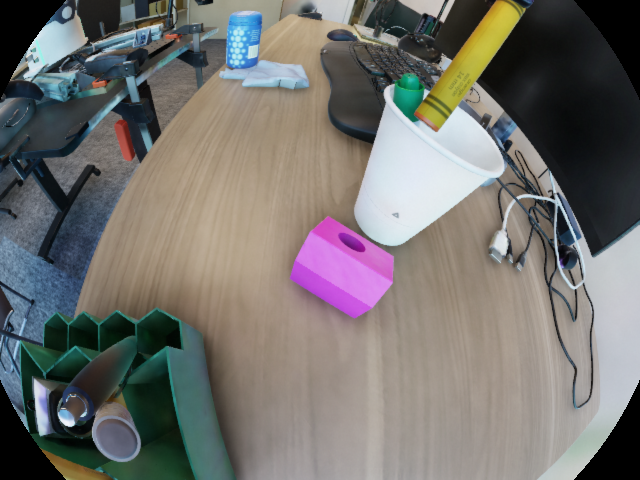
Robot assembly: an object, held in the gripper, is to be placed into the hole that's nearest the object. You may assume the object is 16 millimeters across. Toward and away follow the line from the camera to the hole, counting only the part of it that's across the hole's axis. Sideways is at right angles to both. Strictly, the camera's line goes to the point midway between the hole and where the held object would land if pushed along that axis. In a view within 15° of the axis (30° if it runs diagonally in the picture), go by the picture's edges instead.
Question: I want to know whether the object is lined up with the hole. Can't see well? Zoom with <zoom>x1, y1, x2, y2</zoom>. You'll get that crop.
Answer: <zoom>290, 20, 640, 370</zoom>
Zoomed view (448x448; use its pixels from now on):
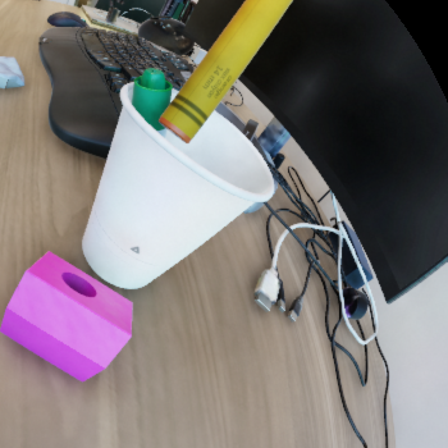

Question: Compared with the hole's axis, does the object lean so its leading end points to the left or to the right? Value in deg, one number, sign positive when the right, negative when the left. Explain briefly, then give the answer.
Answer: Leading end at (172, 132)
50 mm back along its center line: (236, 46)
If it were straight, that would be at (220, 44)
The difference has a component of 14.3 px to the right
At about 2.41 px/mm, that's 14.3 / 2.41 = 5.9 mm
Its rear end leans asin(5.9 / 50) = 7° that way, so its leading end points to the left
Answer: -7

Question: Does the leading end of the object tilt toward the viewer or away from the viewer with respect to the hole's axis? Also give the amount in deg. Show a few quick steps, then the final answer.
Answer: If it were straight, the object would be seen about 102° from end-on
It's seen about 93° from end-on
Its rear end leans 102 - 93 = 9° toward the viewer, so its leading end points away from the viewer
Answer: Away, 9°

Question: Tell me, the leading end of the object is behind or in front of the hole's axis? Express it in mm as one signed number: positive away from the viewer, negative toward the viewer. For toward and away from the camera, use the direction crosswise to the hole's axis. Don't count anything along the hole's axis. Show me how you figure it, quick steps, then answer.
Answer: Leading end at (172, 132), hole at (79, 284)
Gap along the axis ≈ 80.5 mm
Pushed straight in, it lands at (79, 287)
Its miss has a component of 2.4 px toward the viewer
Scale that way ≈ 0.79 px/mm
Offset = 2.4 / 0.79 = 3.0 mm
Answer: -3.0

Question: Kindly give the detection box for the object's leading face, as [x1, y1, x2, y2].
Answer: [157, 121, 187, 144]

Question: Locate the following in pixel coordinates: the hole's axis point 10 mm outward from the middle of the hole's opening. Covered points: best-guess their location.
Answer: (90, 267)

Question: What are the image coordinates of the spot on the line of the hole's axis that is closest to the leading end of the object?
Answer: (170, 132)
